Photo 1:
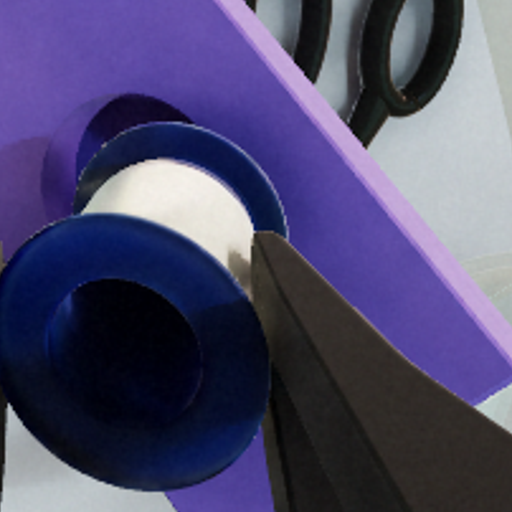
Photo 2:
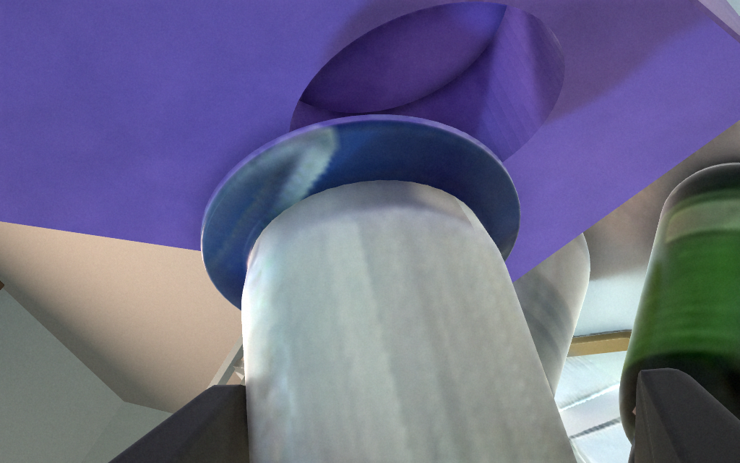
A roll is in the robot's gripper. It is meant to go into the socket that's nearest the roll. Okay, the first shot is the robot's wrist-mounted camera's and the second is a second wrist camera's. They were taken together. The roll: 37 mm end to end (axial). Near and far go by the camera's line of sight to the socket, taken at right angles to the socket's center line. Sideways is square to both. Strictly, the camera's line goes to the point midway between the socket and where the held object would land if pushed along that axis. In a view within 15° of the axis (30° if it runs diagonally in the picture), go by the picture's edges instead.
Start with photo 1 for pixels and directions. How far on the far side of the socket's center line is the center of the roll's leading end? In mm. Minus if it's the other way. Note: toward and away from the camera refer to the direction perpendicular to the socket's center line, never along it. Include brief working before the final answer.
Photo 1: leading end at (178, 228), socket at (131, 192)
Photo 2: leading end at (364, 236), socket at (430, 117)
Let g be the gap along the axis, d the offset away from photo 1's camera, and s the offset downward in photo 1
s ≈ 7.9 mm
In photo 1 it looks -3.9 mm out along the axis: 0.34 g + 0.94 d - 0.07 s = -3.9
In photo 2 it looks 7.6 mm out along the axis: 0.81 g - 0.22 d - 0.55 s = 7.6
Solving: g = 12.5 mm, d = -8.1 mm
=> -8.1
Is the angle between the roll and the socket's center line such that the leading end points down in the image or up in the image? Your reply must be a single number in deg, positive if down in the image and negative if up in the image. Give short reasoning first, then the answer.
Leading end at (178, 228)
30 mm back along its center line: (132, 323)
If it were straight, that would be at (107, 276)
The difference has a component of 54.3 px down in the image
At about 9.24 px/mm, that's 54.3 / 9.24 = 5.9 mm
Its back end leans asin(5.9 / 30) = 11° that way, so its leading end points up in the image
=> -11
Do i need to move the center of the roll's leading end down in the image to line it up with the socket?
No
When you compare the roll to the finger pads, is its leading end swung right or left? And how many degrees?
Right, 14°
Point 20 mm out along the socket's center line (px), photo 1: (86, 213)
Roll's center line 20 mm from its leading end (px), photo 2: (405, 425)
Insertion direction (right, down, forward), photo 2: [-0.30, -0.81, 0.50]
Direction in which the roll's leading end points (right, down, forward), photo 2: [-0.17, -0.75, 0.64]
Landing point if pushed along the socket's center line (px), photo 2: (329, 138)
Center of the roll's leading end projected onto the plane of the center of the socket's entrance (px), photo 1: (199, 213)
